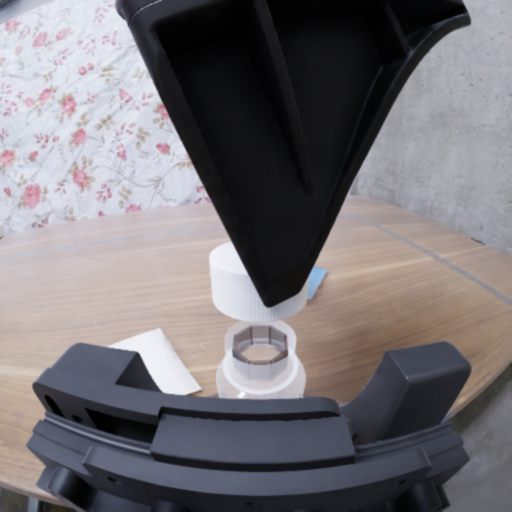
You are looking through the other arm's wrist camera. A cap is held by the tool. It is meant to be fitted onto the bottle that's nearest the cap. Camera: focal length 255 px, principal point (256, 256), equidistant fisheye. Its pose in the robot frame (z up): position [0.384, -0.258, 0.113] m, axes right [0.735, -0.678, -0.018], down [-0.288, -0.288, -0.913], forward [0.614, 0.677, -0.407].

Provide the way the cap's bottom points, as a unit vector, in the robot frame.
[-0.05, -0.03, -1.00]
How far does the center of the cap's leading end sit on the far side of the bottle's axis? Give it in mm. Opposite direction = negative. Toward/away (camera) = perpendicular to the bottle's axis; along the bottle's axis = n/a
-0.1
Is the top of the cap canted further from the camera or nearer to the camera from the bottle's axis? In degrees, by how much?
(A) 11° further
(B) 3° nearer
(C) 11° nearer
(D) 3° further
D
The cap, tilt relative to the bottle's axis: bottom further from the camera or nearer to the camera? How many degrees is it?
3° nearer
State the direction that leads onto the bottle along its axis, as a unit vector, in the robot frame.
[0.00, 0.00, -1.00]
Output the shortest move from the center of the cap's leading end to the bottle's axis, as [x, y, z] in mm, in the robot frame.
[0.0, 0.1, 0.0]
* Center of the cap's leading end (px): (260, 295)
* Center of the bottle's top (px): (260, 342)
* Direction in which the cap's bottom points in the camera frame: [0.01, 0.93, 0.36]
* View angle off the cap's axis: 60°
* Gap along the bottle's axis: 25.4 mm
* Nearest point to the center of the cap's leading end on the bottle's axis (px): (259, 295)
